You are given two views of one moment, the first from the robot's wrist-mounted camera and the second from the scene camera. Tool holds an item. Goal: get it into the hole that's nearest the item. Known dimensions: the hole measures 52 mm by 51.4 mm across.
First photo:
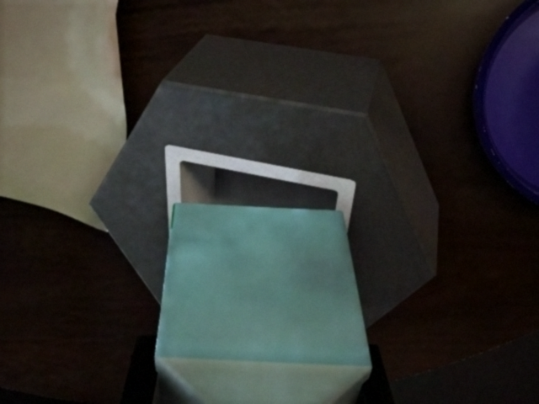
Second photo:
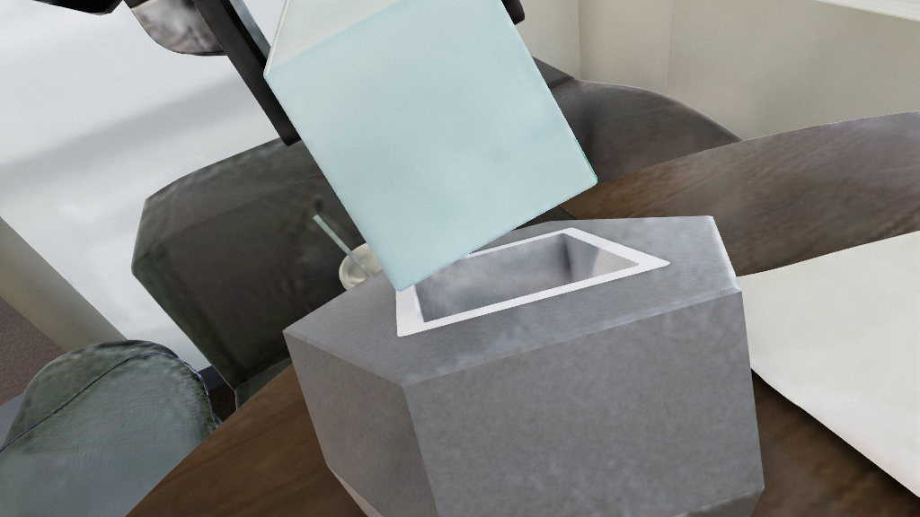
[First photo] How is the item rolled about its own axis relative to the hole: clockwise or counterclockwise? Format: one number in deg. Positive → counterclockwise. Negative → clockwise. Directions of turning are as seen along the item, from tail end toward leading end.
-1

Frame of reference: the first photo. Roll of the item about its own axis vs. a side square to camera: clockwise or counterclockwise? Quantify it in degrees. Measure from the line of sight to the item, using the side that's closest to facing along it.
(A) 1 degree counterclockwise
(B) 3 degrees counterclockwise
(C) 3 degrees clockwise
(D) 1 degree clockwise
C

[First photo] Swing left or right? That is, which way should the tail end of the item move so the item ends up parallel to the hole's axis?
left

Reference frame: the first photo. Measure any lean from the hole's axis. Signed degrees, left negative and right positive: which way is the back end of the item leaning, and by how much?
+17°

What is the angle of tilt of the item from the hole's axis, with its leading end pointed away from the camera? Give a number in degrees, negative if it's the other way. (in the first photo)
-3

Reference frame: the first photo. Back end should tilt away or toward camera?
toward
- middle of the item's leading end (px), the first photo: [254, 261]
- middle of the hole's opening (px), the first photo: [253, 239]
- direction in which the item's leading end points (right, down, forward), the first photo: [-0.03, -0.68, 0.73]
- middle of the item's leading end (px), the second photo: [486, 235]
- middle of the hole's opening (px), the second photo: [505, 269]
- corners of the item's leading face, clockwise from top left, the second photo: [406, 272], [544, 192], [601, 182], [400, 298]
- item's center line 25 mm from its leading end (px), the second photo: [439, 151]
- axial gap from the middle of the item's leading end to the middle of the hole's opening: 10.4 mm
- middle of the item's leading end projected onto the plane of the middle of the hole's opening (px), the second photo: [494, 272]
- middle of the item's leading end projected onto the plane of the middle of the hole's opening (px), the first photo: [262, 241]
